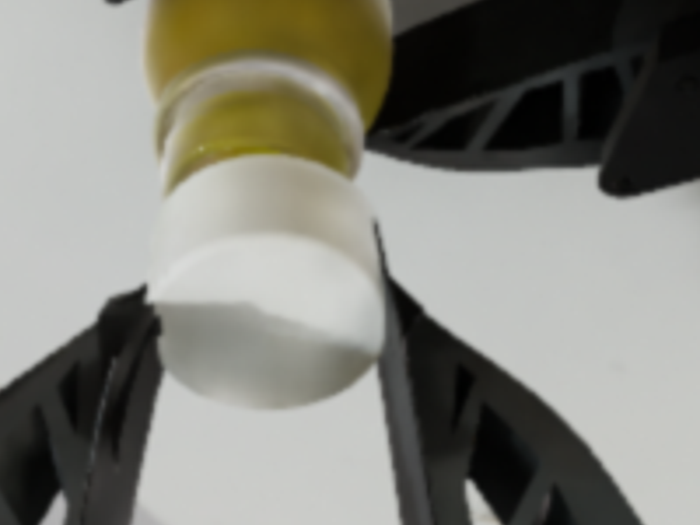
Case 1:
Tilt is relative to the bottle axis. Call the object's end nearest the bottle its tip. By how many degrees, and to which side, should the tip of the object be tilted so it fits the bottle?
3° to the right

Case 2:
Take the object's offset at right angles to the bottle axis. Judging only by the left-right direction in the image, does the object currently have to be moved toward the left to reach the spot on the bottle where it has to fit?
Yes

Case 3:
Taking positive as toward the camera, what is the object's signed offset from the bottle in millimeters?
+3.0 mm

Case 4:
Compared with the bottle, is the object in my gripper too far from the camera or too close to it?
It's too close to the camera.

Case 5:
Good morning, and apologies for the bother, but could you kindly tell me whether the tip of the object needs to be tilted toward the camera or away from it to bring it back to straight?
Toward

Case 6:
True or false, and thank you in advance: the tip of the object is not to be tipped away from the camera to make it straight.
True

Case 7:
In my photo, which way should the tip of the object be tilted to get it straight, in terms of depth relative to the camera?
Toward the camera
